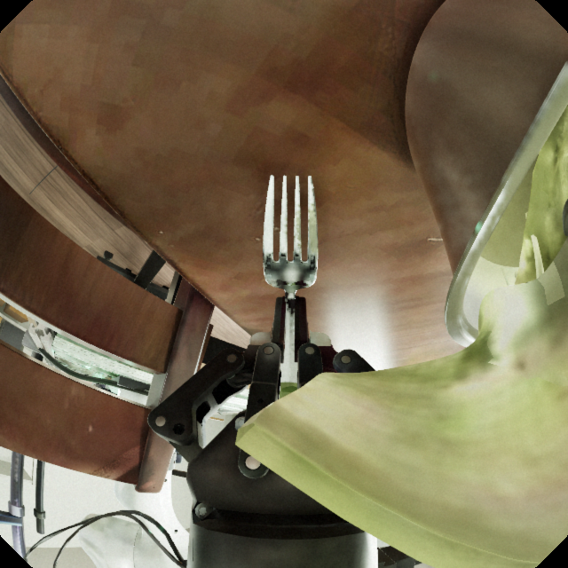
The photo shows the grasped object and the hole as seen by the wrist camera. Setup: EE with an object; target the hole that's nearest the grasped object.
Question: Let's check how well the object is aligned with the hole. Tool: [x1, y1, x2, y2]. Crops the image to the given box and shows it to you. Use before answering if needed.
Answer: [230, 330, 330, 430]
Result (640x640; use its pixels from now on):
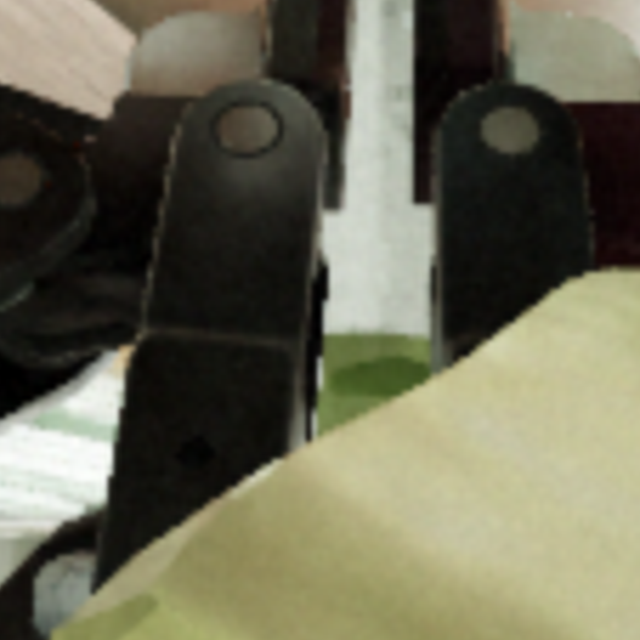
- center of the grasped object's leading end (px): (376, 330)
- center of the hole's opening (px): (396, 376)
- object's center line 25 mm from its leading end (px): (377, 249)
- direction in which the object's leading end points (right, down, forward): [0.01, 0.74, 0.68]
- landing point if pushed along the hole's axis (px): (372, 364)

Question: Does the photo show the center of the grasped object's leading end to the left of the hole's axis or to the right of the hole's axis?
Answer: left

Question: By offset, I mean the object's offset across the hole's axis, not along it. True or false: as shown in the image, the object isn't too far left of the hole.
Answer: False

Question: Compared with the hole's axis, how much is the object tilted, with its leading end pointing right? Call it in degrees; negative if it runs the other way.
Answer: 1

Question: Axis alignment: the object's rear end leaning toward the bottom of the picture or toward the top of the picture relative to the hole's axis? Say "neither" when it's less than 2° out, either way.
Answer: up

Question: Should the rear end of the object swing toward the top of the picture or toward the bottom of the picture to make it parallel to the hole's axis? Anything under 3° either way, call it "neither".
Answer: down
